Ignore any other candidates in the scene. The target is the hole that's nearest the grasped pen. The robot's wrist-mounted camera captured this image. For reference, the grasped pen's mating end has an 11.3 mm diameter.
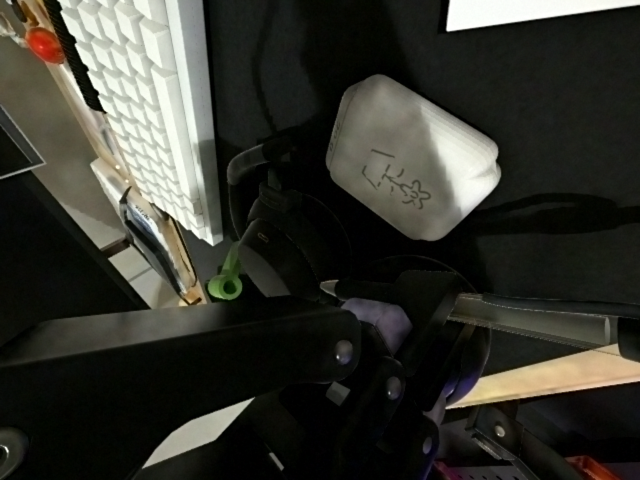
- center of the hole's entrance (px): [230, 287]
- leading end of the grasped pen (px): [322, 285]
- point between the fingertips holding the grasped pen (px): [438, 295]
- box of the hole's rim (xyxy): [223, 279, 237, 294]
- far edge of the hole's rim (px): [237, 287]
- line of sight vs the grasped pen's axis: 37°
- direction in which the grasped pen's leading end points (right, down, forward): [-0.58, 0.04, 0.81]
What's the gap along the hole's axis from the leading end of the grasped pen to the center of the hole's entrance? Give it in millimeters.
Can't tell exactly at this size: about 133 to 163 mm. A closer look would settle it.
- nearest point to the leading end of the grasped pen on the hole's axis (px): [321, 297]
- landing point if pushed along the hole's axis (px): [231, 280]
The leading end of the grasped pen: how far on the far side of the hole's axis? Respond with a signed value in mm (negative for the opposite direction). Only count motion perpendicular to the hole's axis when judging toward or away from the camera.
0
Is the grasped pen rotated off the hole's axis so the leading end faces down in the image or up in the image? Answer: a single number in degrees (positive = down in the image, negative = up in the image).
-4
